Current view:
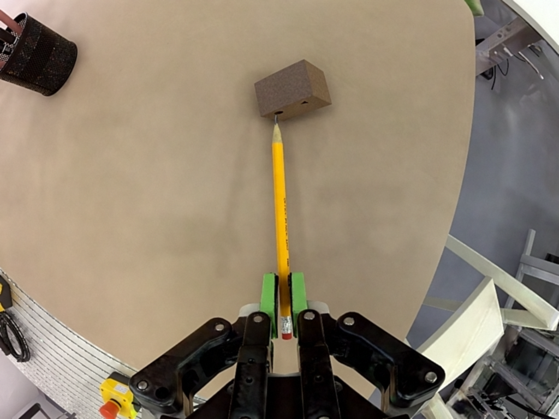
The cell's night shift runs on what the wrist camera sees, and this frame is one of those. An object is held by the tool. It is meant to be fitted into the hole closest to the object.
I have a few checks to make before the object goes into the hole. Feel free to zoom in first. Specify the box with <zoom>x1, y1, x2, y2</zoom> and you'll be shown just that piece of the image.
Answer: <zoom>240, 90, 340, 190</zoom>
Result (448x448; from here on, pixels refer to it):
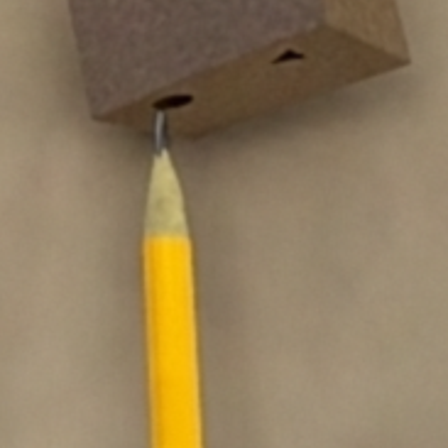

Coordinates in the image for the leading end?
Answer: x=159, y=109

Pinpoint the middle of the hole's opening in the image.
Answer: x=172, y=102

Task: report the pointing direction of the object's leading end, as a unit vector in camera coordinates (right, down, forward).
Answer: [-0.05, -0.98, 0.18]

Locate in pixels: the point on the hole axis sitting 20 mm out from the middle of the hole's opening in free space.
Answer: x=195, y=212

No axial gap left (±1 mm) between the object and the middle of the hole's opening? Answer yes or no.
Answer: yes

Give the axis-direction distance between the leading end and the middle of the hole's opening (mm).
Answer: 0.9 mm

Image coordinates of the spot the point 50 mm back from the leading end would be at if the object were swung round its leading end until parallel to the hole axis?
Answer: x=217, y=393

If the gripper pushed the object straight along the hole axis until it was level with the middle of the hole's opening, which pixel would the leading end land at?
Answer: x=158, y=104

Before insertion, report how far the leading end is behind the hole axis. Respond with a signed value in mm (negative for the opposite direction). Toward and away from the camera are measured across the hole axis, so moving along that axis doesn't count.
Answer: -0.3

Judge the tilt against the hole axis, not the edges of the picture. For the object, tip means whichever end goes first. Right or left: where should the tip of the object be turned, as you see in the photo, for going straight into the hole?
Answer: left

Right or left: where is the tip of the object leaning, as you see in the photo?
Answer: right

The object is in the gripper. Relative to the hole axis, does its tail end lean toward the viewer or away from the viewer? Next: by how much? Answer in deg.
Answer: toward, 15 degrees

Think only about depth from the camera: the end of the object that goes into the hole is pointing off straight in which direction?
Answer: Away from the camera

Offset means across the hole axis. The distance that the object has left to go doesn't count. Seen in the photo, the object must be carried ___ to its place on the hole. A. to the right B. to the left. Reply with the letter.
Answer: A

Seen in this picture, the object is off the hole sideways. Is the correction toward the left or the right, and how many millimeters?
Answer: Toward the right, 2.4 mm
